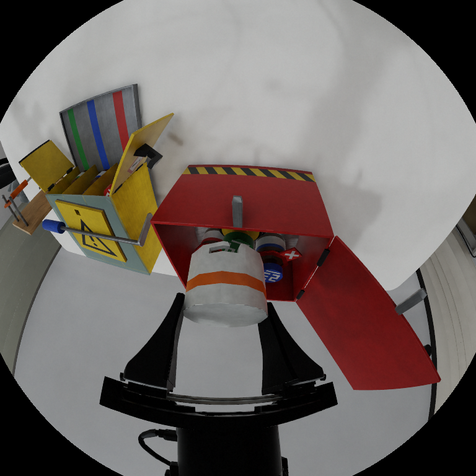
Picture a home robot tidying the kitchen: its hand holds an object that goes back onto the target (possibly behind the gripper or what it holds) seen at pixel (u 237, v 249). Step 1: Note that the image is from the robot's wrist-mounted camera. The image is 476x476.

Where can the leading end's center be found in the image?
(226, 264)
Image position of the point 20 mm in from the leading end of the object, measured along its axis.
(226, 284)
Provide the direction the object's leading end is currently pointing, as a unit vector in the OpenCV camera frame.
[-0.01, -0.75, 0.66]
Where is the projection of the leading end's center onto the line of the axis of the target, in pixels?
(233, 272)
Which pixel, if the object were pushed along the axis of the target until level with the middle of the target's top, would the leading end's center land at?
(231, 242)
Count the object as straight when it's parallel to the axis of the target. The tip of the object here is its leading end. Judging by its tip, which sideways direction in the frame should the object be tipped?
Right
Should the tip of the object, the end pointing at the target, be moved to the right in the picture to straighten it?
Yes
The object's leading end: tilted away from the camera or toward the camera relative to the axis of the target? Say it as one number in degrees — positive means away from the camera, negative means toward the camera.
1.0
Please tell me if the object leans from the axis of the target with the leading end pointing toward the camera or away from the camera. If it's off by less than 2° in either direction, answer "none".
none
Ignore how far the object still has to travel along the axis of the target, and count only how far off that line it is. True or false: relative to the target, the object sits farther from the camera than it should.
False
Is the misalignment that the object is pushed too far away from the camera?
No
